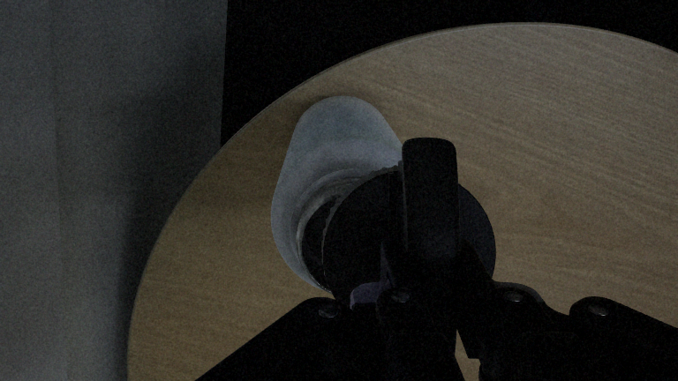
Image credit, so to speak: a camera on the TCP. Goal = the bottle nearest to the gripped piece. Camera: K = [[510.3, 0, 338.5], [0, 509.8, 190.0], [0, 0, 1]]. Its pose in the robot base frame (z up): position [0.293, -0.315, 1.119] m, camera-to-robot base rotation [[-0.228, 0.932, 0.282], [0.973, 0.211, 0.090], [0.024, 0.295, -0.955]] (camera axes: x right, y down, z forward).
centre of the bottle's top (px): (356, 246)
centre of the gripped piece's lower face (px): (402, 244)
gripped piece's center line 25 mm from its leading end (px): (411, 258)
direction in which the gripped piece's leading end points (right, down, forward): [-0.03, -0.11, 0.99]
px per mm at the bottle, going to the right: 2.1
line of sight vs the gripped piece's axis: 15 degrees
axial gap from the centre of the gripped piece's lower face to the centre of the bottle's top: 23.8 mm
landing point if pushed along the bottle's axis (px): (394, 224)

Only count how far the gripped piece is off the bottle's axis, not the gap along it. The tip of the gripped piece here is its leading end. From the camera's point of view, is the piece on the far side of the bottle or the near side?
The near side

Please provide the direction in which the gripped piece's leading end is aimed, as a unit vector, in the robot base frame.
[0.18, 0.04, -0.98]

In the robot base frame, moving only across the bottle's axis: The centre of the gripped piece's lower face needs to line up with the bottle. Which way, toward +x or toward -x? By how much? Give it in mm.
+x, 15.1 mm

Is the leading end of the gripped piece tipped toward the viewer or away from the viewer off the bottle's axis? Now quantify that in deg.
away, 10 degrees

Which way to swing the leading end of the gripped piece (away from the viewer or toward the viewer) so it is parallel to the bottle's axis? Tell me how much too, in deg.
toward, 10 degrees

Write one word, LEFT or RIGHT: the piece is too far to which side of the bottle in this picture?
RIGHT

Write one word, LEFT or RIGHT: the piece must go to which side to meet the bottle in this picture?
LEFT

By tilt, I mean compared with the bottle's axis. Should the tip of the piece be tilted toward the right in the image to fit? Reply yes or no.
yes

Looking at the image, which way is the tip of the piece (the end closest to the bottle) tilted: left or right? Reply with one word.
left

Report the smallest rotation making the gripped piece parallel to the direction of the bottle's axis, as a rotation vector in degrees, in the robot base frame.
[-2, 10, 0]

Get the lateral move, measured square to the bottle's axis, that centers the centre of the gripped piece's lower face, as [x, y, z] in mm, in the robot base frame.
[15.1, -15.0, 0.0]
